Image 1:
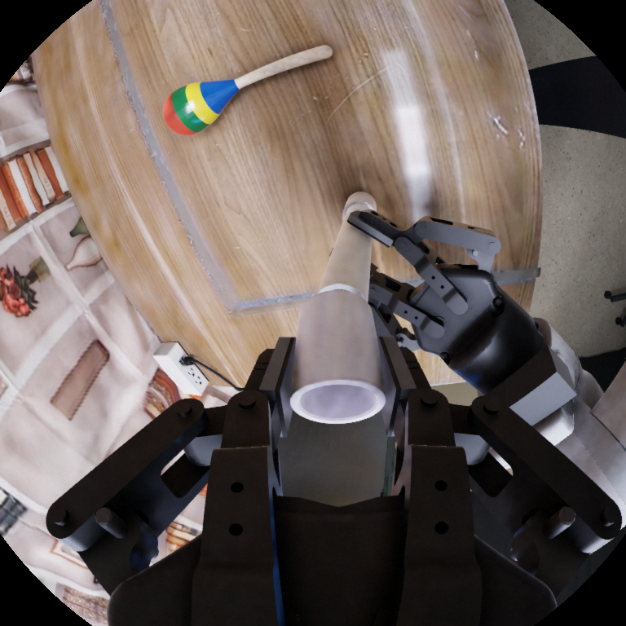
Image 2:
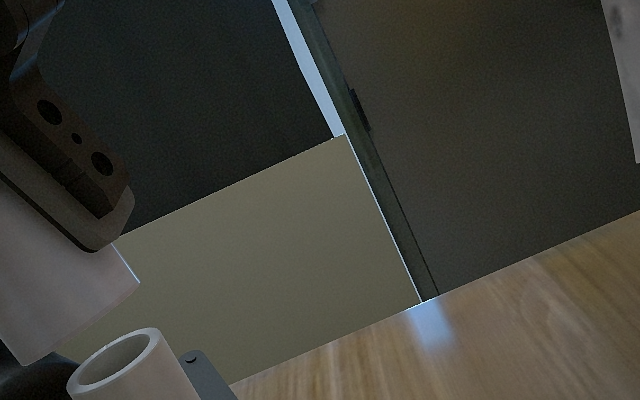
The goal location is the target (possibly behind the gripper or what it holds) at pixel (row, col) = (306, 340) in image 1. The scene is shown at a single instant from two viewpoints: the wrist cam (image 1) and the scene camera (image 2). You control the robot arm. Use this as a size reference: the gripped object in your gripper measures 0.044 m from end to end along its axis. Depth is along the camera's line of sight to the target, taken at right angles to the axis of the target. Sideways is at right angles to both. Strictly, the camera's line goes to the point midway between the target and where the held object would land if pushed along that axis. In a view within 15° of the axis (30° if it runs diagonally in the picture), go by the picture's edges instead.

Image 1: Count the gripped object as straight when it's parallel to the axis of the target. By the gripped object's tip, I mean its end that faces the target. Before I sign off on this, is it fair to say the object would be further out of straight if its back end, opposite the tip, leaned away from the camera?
Yes
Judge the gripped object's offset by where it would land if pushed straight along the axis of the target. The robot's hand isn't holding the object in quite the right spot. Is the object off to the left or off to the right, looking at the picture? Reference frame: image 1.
It's off to the left.
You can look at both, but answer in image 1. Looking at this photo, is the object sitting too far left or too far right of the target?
It's sitting too far left.
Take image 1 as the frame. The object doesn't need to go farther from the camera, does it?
Yes, it does.
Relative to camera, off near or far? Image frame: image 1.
Near
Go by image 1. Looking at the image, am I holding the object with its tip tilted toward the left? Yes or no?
Yes
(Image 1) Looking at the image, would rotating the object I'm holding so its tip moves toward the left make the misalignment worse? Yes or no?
Yes
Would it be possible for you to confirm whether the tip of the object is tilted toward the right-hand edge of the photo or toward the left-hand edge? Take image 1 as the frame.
It is tilted toward the left-hand edge.
